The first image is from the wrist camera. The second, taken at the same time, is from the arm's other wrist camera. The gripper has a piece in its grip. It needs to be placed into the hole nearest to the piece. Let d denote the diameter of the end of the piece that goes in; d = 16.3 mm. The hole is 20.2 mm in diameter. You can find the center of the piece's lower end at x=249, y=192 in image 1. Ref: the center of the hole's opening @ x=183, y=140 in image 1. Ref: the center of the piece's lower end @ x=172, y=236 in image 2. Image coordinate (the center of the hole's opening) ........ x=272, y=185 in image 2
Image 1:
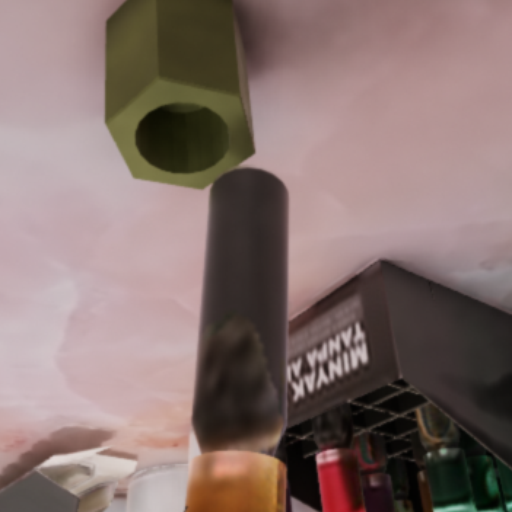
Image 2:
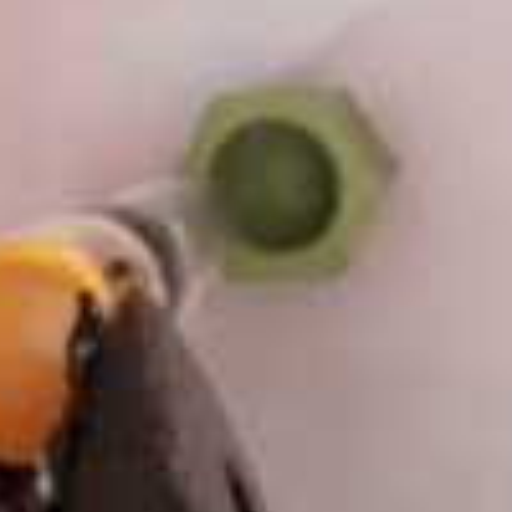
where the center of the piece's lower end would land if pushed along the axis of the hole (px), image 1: x=243, y=132

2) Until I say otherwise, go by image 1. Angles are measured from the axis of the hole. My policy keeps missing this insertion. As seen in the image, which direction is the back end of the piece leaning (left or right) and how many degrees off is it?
Left, 7 degrees
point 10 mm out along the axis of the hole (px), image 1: x=184, y=177

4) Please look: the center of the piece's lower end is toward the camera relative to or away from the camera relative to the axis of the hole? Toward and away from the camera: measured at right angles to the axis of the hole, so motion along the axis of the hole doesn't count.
toward

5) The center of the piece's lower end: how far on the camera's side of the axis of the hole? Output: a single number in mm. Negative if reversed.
1.1
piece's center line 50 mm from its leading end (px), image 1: x=238, y=417
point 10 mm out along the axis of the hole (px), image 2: x=259, y=191

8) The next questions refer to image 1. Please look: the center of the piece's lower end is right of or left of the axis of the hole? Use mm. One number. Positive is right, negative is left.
13.1

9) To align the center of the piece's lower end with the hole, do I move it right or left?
left
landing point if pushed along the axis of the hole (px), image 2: x=199, y=224
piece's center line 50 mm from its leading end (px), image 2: x=103, y=285

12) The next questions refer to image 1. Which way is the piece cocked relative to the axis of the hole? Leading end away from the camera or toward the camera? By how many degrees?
away, 2 degrees

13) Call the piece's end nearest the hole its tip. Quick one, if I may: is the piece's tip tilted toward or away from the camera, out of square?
Away

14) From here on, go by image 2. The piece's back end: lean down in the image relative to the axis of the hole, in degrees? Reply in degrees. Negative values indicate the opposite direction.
-1

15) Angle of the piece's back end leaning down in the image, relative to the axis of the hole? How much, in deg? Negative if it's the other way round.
-1
